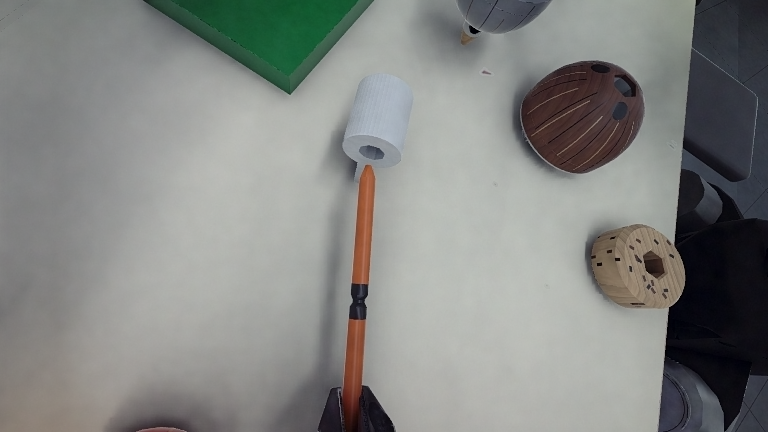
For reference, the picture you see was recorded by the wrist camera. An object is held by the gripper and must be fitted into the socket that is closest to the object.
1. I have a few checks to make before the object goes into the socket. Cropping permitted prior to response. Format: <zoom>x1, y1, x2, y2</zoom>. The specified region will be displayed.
<zoom>310, 90, 470, 250</zoom>
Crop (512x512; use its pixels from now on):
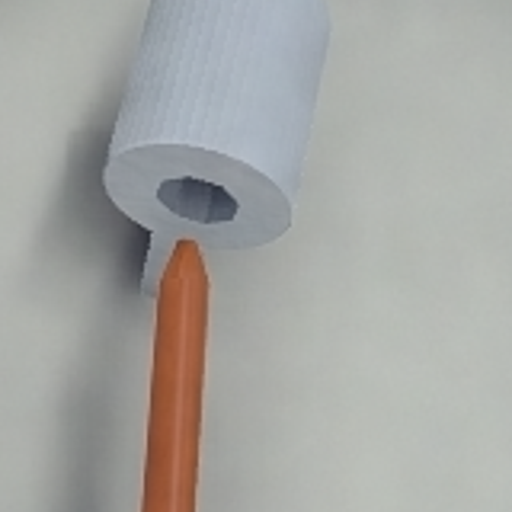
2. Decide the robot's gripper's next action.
Swing the object's rear end 8.9° left and 6.3° towards the camera, pivoting on its leading end. Shift the object 0.0064 m away from the camera. Then guide it straight in.
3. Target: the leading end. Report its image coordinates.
[186, 242]
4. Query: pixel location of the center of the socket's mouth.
[197, 201]
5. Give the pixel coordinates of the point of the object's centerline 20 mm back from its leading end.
[176, 390]
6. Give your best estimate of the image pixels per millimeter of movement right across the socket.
7.1
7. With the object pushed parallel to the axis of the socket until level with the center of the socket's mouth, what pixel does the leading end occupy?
[202, 177]
